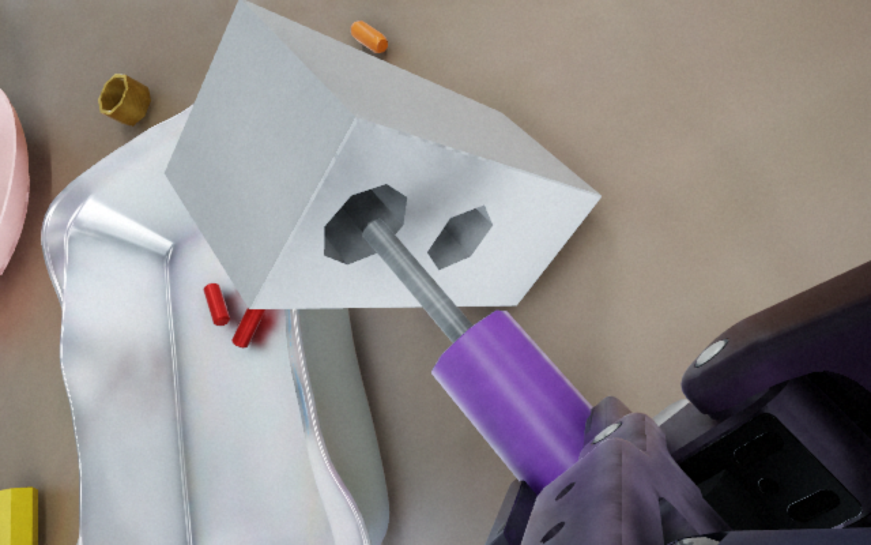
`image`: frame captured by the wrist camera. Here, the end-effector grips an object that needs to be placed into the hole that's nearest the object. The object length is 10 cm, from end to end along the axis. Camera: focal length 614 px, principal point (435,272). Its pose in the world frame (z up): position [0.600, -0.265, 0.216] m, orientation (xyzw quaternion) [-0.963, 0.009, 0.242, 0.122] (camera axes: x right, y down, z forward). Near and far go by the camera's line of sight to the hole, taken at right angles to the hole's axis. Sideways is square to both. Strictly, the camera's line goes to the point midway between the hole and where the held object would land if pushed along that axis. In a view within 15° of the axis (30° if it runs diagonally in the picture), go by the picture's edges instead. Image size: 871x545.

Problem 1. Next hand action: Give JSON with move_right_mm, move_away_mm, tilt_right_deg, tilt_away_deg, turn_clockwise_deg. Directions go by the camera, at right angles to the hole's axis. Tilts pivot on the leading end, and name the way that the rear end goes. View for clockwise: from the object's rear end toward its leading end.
{"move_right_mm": -0.8, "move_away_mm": 0.4, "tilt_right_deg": 0, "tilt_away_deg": -12, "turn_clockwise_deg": 0}
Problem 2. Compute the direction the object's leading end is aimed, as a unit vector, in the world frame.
[-0.64, 0.74, 0.21]
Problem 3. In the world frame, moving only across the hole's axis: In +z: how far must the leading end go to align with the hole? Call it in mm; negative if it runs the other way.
0
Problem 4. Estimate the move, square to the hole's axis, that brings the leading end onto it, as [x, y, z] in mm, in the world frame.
[-0.6, -0.6, -0.2]
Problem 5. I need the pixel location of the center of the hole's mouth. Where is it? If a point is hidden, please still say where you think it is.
(366,226)
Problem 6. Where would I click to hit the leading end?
(370,225)
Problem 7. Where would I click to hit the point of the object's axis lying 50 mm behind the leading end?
(511,390)
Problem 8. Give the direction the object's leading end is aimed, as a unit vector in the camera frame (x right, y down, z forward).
[-0.63, -0.72, 0.29]
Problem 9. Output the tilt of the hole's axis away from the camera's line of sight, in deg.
53.0°
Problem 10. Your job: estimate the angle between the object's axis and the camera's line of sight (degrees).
65.7°
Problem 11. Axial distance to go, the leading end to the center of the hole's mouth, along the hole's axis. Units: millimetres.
1 mm
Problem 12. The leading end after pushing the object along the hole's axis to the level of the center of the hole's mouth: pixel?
(368,223)
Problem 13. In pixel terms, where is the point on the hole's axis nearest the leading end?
(368,229)
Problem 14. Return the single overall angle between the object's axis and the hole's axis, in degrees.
12.5°
